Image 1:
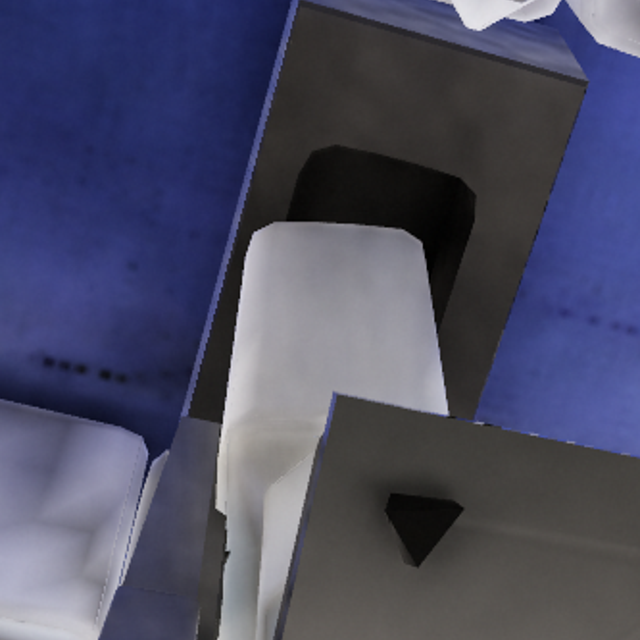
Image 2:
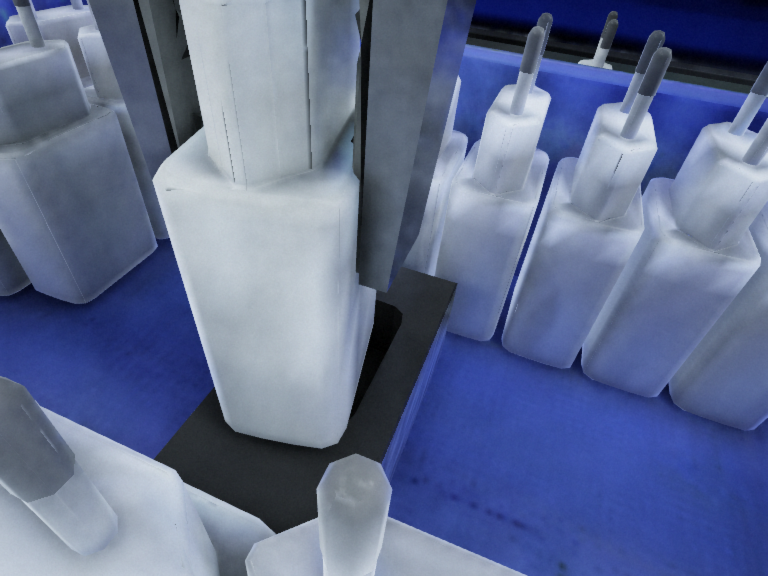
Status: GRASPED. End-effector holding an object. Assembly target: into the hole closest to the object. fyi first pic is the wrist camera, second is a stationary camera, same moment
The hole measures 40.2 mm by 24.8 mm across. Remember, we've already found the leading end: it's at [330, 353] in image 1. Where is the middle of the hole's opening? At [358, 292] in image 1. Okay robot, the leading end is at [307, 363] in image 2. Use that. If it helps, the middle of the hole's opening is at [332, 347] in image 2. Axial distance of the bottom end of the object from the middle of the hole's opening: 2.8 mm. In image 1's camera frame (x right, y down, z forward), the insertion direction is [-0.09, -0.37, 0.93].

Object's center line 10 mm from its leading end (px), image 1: [330, 387]
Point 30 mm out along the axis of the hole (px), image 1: [362, 391]
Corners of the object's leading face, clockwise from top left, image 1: [247, 215], [429, 225], [406, 480], [237, 474]
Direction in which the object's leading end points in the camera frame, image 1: [-0.09, -0.38, 0.92]
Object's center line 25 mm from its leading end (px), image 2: [302, 279]
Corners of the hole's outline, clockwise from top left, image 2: [324, 282], [408, 309], [343, 435], [238, 393]
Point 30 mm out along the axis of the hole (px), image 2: [331, 245]
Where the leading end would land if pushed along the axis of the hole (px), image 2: [308, 371]
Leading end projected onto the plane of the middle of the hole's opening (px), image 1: [330, 344]
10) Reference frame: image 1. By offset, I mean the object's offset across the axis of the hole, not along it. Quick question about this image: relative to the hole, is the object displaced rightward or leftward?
It's displaced leftward.
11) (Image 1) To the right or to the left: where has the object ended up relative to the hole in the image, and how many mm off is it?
To the left, 4 mm
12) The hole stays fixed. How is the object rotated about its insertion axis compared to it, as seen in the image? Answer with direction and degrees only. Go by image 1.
counterclockwise 12 degrees
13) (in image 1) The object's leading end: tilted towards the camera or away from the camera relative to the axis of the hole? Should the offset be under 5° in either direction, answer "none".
none
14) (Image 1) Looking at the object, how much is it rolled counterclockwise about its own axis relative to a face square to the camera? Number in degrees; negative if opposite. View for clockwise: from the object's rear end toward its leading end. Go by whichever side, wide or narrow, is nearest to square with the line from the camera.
-3
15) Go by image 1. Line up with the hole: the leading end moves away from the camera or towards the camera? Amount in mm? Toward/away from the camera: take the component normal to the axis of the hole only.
8 mm towards
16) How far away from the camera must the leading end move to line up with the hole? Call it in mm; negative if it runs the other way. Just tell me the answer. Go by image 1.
-8
